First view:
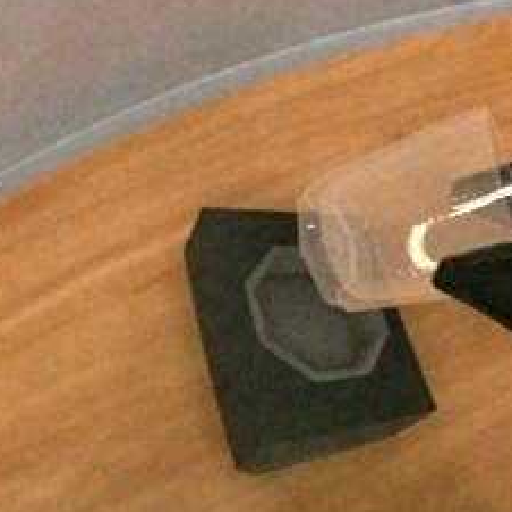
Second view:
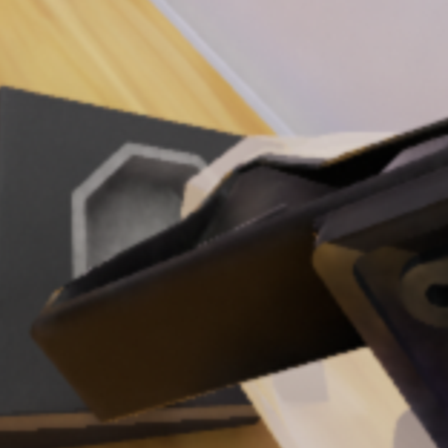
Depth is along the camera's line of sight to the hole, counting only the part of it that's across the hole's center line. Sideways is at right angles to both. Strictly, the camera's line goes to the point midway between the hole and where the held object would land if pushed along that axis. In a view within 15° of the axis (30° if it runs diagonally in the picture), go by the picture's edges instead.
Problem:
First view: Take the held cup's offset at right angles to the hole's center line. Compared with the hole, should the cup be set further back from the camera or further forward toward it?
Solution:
Further forward

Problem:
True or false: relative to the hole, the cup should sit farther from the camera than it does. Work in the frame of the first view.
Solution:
False

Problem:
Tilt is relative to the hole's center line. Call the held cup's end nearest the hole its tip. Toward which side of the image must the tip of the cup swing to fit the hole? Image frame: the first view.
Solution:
Right

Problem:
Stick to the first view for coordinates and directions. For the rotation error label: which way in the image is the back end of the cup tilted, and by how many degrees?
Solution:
Right, 31°

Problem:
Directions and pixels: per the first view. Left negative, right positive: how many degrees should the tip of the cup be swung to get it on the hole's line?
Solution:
31°

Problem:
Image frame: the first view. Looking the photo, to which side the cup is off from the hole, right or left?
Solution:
Left

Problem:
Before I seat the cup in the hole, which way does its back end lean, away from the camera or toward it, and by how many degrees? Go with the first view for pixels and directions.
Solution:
Away from the camera, by 16 degrees.

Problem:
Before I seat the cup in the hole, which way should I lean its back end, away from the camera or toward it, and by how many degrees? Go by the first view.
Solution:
Toward the camera, by 16 degrees.
